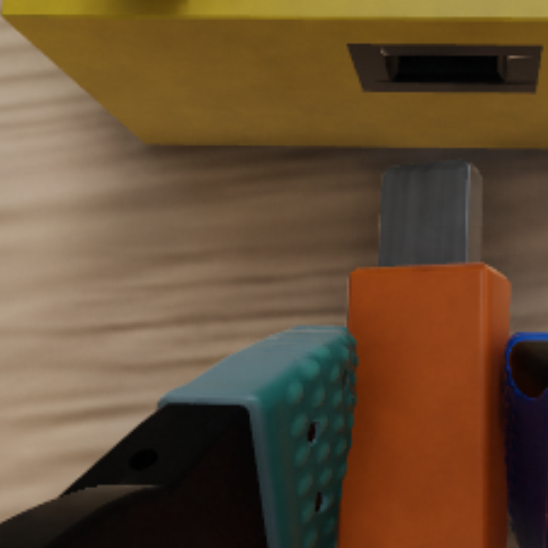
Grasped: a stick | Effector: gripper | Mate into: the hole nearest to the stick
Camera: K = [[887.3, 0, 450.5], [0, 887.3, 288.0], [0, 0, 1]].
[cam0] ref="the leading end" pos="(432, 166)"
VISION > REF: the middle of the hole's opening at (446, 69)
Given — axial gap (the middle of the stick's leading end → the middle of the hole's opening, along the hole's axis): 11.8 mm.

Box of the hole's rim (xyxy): [387, 56, 503, 82]
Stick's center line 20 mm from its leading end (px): (427, 315)
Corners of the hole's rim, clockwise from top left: (387, 56), (503, 57), (502, 82), (393, 81)
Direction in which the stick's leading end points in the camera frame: [0.02, -0.99, 0.16]
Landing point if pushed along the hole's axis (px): (434, 82)
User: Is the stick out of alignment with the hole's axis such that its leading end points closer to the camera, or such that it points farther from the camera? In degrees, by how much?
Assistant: 1° closer
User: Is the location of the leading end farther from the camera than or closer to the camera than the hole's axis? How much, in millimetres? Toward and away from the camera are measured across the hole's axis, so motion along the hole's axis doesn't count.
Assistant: 4.1 mm farther
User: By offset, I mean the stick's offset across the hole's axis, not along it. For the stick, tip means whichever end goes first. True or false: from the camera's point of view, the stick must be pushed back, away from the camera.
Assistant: False
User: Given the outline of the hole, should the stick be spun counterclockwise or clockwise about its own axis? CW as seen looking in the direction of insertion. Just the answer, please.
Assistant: Clockwise
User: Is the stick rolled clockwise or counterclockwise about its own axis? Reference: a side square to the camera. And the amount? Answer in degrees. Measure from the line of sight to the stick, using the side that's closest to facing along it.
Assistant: 22° counterclockwise
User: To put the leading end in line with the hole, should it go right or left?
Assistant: Right
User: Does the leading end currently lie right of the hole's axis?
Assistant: No
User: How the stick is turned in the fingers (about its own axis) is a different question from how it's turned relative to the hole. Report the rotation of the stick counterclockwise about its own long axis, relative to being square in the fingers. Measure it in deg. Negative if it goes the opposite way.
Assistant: 18
